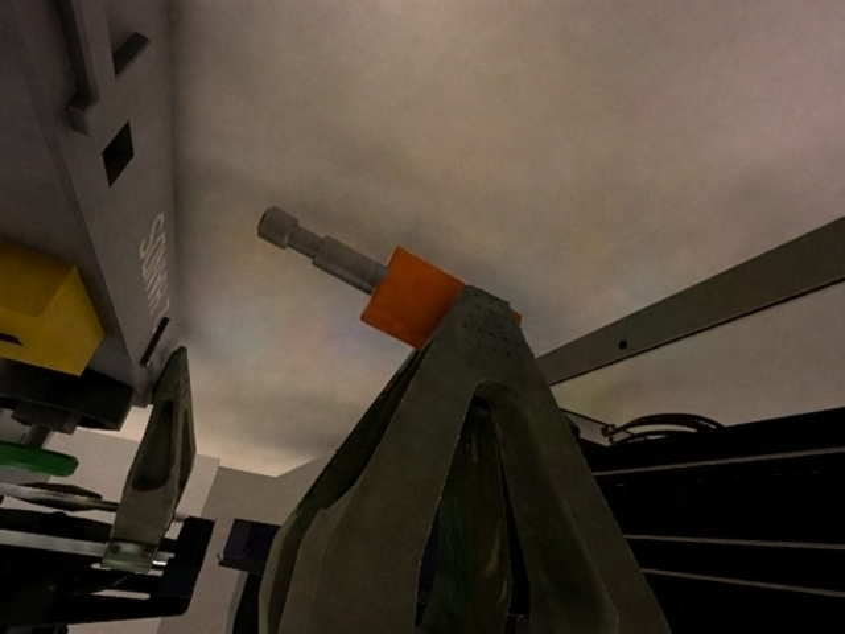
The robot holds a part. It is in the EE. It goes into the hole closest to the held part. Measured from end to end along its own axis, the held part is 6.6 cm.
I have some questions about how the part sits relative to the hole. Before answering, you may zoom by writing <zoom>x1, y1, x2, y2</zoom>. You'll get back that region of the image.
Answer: <zoom>60, 0, 510, 450</zoom>
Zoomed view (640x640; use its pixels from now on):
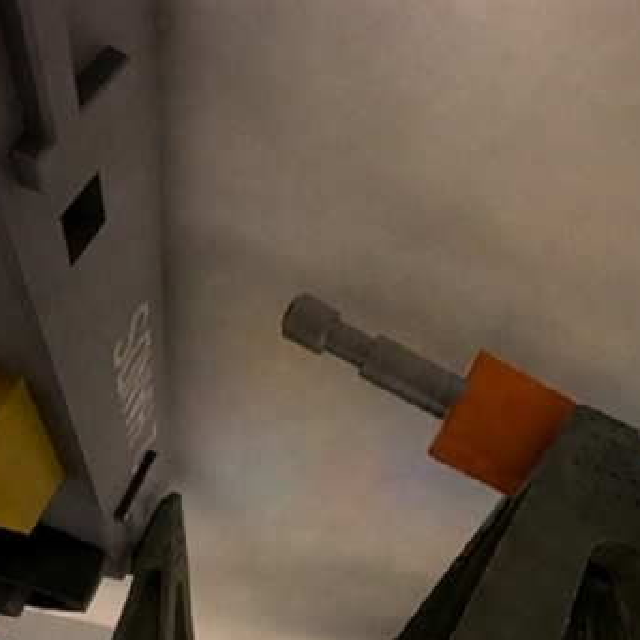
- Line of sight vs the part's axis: 76.5°
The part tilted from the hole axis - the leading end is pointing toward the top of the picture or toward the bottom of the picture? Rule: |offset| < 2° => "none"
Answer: Up
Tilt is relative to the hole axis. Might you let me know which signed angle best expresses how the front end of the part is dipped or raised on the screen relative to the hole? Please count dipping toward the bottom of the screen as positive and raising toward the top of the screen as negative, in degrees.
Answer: -6.1°
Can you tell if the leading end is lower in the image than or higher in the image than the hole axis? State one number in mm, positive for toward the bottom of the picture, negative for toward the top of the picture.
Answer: 1
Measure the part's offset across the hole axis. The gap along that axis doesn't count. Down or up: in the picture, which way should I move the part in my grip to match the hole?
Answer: up
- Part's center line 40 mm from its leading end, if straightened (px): (514, 404)
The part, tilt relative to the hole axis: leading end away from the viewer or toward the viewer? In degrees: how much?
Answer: Away, 10.2°
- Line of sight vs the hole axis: 70.7°
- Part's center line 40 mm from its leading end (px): (513, 431)
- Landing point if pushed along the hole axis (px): (101, 234)
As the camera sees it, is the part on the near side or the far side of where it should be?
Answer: the far side
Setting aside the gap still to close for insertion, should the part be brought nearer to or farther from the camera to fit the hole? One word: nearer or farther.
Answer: nearer
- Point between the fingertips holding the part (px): (589, 432)
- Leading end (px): (291, 312)
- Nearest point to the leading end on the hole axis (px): (291, 305)
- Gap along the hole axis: 26 mm
